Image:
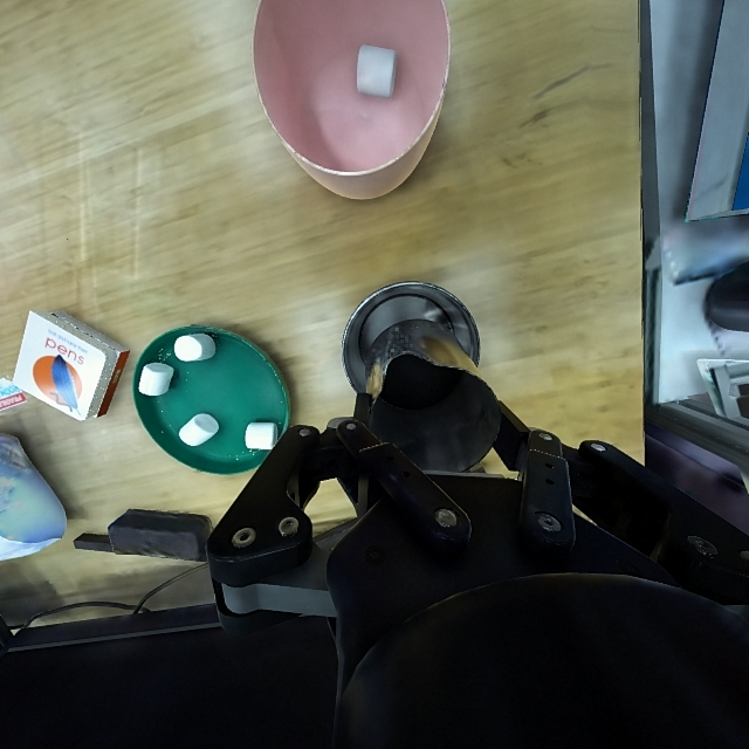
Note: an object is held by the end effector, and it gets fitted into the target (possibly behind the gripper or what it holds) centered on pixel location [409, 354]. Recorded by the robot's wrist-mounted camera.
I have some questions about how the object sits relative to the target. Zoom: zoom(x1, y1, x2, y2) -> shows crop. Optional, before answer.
zoom(270, 250, 550, 530)
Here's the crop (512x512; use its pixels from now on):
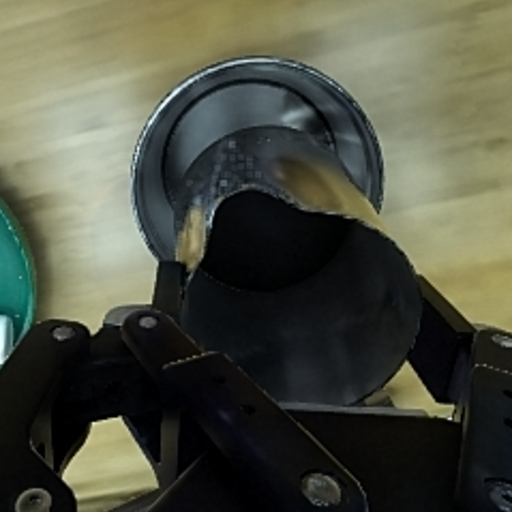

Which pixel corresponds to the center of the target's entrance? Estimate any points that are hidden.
(255, 191)

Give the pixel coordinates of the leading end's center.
(264, 215)

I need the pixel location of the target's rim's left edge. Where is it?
(134, 189)

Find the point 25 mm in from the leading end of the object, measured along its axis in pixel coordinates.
(271, 238)

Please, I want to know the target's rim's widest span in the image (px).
247

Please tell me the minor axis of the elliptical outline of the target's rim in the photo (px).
236

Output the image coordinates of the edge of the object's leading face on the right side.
(355, 215)

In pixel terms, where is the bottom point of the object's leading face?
(260, 294)

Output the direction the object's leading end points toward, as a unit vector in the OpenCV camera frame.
[0.02, -0.38, 0.92]

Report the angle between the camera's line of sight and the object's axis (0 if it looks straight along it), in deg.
22.1

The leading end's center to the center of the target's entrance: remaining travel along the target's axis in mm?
Hard to tell from nearly end-on: about 3 to 27 mm. A look from the side would help.

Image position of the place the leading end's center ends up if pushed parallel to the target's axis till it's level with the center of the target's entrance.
(263, 211)

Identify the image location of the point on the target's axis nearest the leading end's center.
(256, 194)

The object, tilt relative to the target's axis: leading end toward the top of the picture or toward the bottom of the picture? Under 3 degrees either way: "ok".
Up

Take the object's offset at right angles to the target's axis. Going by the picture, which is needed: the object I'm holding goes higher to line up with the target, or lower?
higher

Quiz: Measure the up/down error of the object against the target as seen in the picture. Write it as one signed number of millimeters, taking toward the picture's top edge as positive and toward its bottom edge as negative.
-9.2 mm

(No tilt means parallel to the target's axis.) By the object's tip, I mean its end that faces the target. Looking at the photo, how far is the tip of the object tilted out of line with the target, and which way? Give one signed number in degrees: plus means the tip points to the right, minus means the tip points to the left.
-2.1°

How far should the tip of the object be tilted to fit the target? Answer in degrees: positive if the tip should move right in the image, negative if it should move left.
+2.1°

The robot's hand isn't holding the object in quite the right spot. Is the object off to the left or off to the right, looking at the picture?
It's off to the right.
